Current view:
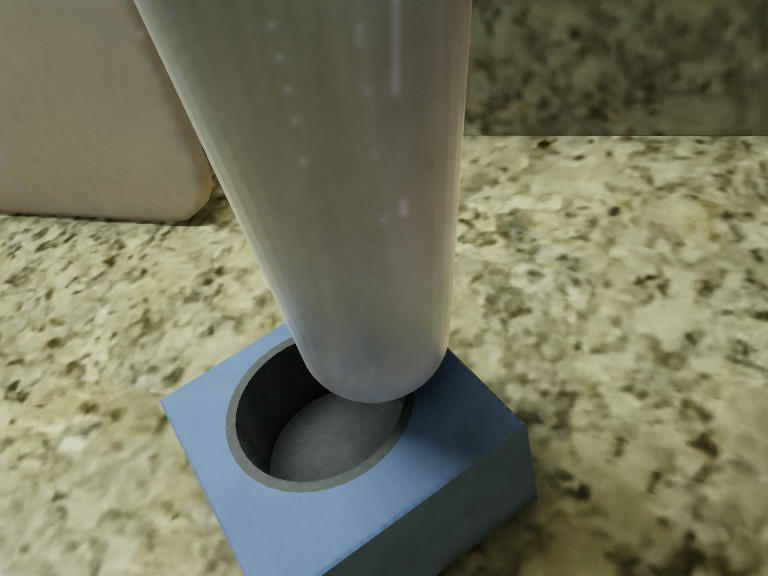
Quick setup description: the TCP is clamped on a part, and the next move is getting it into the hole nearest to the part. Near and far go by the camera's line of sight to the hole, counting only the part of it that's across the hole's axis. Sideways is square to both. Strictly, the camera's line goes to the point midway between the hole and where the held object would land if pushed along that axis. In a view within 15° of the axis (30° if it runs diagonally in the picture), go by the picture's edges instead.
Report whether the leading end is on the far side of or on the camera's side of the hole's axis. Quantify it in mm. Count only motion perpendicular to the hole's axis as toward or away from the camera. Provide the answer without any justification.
far side, 4 mm
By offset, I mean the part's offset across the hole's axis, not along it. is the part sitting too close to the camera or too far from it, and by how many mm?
too far from the camera, 4 mm
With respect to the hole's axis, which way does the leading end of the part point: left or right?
left
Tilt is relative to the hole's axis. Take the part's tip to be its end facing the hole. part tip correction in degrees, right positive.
2
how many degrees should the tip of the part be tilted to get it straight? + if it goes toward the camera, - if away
+19°
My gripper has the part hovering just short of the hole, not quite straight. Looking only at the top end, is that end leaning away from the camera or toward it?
Toward the camera.
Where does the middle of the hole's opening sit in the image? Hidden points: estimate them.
[318, 401]
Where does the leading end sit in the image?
[373, 332]
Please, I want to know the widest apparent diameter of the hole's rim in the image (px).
176 px
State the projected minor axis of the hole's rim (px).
137 px
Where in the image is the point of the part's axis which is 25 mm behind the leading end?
[363, 282]
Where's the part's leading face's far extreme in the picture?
[346, 272]
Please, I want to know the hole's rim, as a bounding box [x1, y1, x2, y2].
[235, 334, 404, 481]
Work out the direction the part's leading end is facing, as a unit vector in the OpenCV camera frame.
[0.07, 0.45, 0.89]
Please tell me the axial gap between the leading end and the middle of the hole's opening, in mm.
10 mm
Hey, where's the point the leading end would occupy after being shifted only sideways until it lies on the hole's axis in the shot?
[305, 377]
